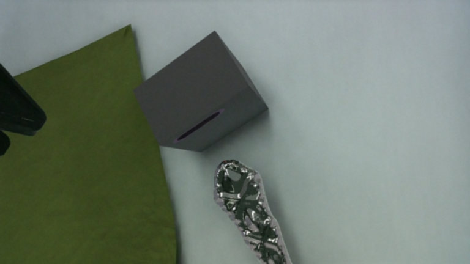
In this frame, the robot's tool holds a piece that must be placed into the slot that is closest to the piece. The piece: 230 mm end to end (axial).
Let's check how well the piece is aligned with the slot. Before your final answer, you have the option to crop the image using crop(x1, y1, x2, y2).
crop(110, 14, 360, 264)
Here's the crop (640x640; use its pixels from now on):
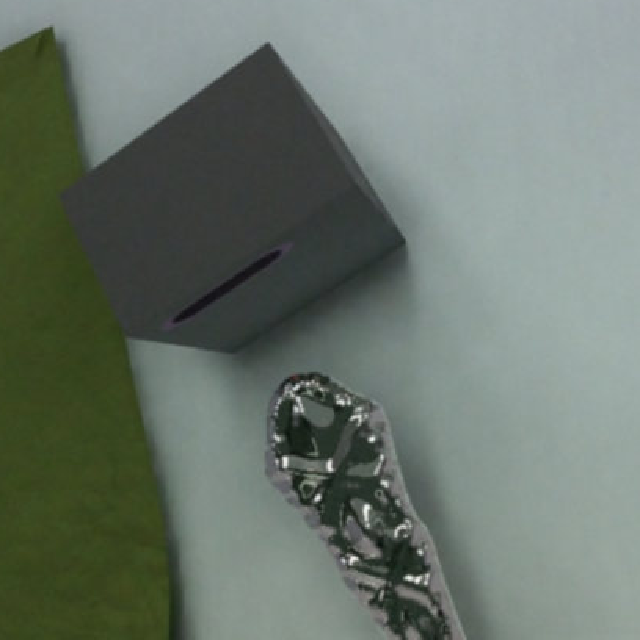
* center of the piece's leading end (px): [287, 378]
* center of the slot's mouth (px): [226, 287]
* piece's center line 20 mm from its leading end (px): [340, 471]
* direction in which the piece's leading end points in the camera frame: [-0.49, -0.84, 0.24]
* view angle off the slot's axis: 70°
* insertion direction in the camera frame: [-0.48, -0.84, 0.26]
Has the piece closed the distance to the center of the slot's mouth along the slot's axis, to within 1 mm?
no
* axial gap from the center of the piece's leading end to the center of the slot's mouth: 22 mm
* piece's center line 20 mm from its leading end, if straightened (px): [338, 472]
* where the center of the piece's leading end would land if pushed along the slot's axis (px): [236, 282]
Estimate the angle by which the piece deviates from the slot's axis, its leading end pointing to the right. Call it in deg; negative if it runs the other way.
-1
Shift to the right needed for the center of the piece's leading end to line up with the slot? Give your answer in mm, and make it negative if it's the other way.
-2
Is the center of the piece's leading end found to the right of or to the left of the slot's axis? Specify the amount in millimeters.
2 mm right
